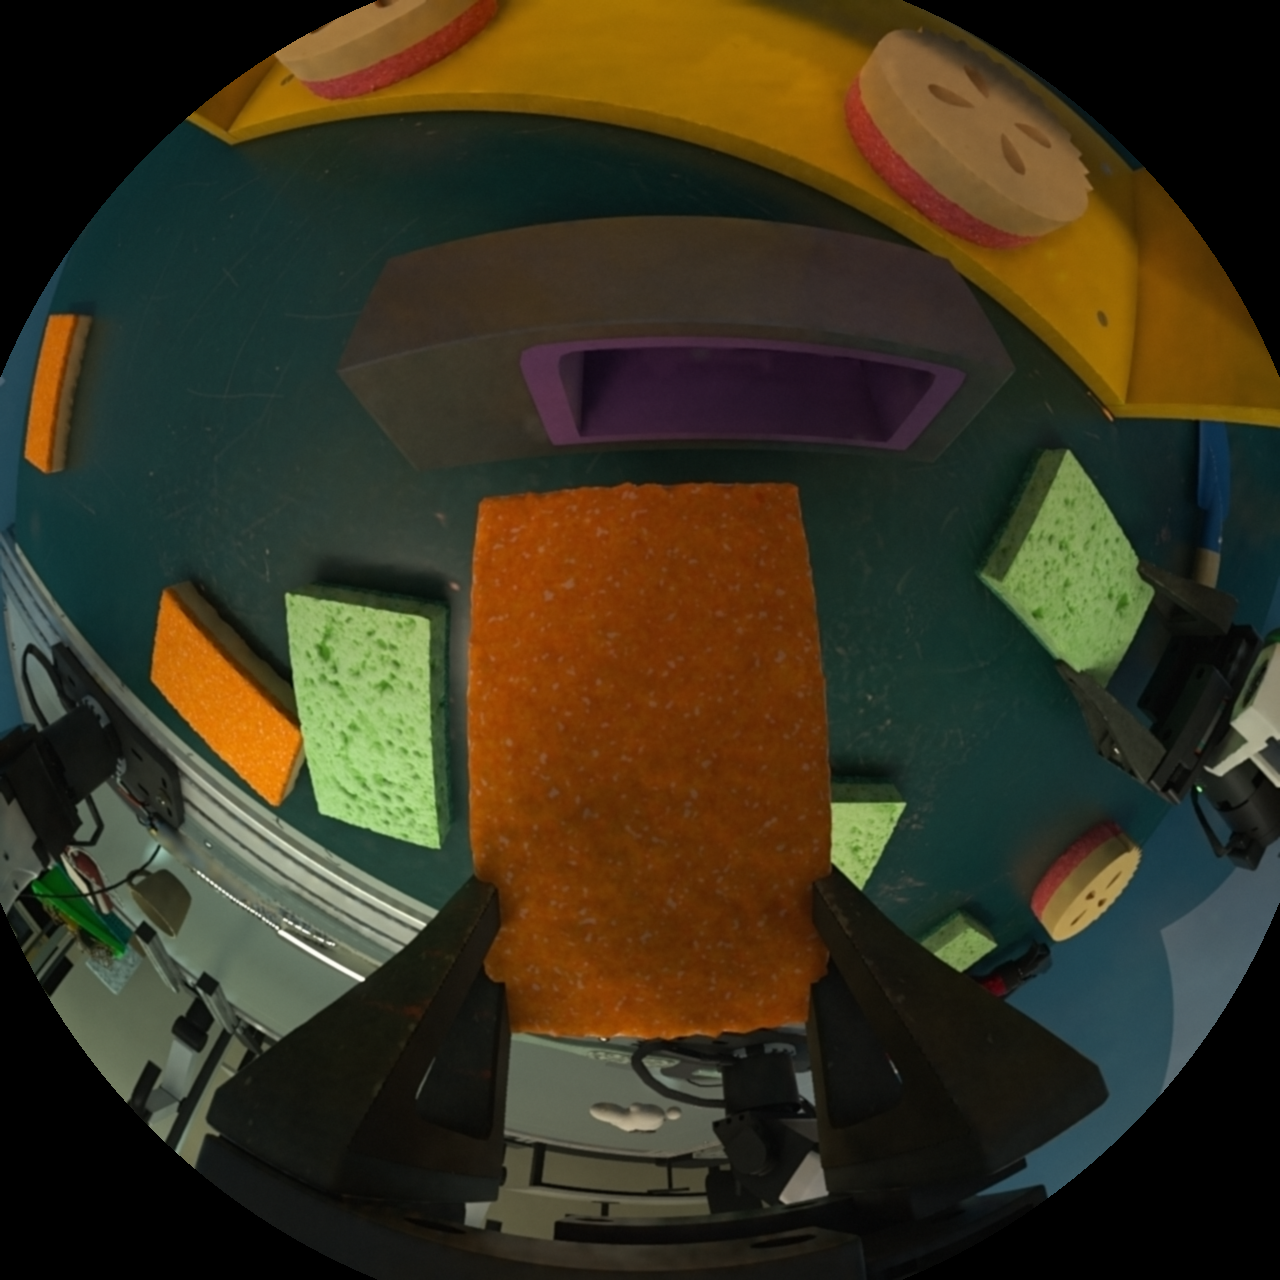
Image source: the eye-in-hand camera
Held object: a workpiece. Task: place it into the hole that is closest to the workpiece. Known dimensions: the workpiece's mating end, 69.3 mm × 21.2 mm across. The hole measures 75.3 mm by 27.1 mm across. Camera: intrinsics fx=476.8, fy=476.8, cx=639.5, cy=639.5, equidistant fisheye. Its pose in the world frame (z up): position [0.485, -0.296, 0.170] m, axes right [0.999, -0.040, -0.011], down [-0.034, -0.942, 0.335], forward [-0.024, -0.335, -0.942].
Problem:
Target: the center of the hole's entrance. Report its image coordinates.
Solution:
x=752, y=395
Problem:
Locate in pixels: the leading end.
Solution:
x=637, y=503
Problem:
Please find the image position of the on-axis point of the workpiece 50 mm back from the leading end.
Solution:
x=646, y=730
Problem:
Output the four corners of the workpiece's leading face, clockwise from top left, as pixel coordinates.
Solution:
x=478, y=493, x=796, y=479, x=774, y=520, x=504, y=532
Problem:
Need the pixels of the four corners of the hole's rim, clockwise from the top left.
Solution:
x=554, y=353, x=940, y=373, x=889, y=443, x=575, y=437
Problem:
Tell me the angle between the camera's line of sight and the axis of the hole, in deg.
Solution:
50.2°
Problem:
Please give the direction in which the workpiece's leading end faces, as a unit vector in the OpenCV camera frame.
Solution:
[-0.04, -0.98, 0.21]
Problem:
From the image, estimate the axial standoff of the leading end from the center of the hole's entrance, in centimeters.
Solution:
1.4 cm
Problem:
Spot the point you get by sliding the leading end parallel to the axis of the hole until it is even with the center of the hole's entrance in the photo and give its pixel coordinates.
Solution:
x=636, y=453
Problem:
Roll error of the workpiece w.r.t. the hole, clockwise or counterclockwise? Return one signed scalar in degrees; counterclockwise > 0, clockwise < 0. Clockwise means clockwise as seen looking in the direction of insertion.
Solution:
-0.1
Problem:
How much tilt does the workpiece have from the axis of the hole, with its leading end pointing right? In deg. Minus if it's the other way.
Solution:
-0.5
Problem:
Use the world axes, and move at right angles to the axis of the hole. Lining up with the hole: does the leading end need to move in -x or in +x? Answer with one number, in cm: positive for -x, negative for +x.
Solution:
-2.4
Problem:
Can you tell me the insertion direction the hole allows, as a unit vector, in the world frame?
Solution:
[0.00, 0.86, -0.52]
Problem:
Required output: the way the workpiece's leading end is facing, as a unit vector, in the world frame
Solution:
[-0.01, 0.85, -0.52]
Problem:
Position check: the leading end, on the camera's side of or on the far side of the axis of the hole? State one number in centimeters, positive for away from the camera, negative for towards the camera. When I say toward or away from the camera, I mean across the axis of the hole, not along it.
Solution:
+1.9
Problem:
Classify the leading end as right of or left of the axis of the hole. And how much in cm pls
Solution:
left, 2.7 cm
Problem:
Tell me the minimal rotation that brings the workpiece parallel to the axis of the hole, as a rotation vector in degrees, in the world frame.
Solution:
[0, 0, 0]
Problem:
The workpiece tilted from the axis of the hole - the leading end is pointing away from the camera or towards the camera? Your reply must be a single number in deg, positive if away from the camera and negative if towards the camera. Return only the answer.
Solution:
+0.3
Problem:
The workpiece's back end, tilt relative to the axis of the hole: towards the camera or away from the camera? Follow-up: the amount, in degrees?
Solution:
towards, 0.3°
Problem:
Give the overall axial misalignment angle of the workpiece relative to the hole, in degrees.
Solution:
0.6°
